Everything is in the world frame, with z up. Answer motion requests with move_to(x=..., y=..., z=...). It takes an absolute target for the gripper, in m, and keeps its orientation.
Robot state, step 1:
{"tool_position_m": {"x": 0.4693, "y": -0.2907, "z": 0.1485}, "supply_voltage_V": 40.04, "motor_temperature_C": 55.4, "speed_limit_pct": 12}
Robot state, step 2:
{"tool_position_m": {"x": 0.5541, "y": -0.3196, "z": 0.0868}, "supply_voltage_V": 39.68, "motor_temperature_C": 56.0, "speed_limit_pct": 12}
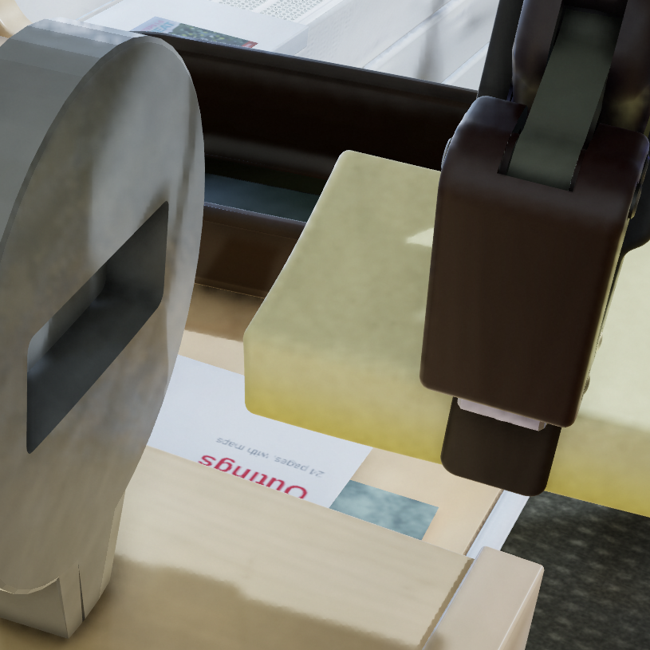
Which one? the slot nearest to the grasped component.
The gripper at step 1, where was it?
{"x": 0.4693, "y": -0.2907, "z": 0.1485}
